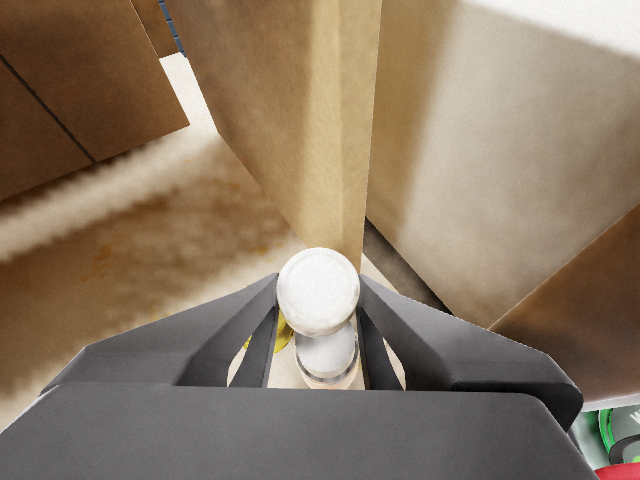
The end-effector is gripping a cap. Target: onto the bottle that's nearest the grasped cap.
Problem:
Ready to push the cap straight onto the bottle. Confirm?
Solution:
Not yet. Swing the cap's back end 4° to the left and 7° further from the camera, pivoting on its leading end. Move the cap 14.8 mm nearer to the camera. Then slide it straight on.
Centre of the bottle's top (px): (325, 338)
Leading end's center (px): (317, 296)
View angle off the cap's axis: 18°
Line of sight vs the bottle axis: 17°
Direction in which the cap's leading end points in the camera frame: [-0.01, 0.49, 0.87]
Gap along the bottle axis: 7.2 mm
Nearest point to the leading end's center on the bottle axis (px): (324, 332)
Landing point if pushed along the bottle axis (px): (319, 303)
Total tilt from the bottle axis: 8°
